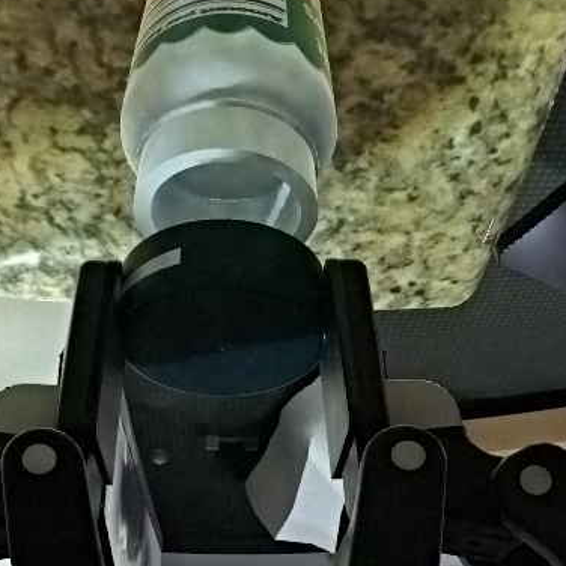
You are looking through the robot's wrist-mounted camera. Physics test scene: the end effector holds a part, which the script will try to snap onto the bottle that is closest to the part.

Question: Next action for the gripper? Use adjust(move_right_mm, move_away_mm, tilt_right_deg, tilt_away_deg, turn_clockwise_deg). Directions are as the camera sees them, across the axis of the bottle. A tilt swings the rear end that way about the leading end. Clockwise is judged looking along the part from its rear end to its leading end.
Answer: adjust(0.4, -4.6, -1, 2, 0)
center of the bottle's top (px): [225, 216]
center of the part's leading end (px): [222, 287]
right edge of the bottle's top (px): [318, 217]
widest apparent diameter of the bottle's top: 185 px
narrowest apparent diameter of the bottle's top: 121 px
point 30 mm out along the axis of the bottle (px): [224, 340]
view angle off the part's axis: 52°
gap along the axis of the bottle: 14.7 mm
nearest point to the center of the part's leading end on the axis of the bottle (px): [224, 273]
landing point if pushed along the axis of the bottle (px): [223, 230]
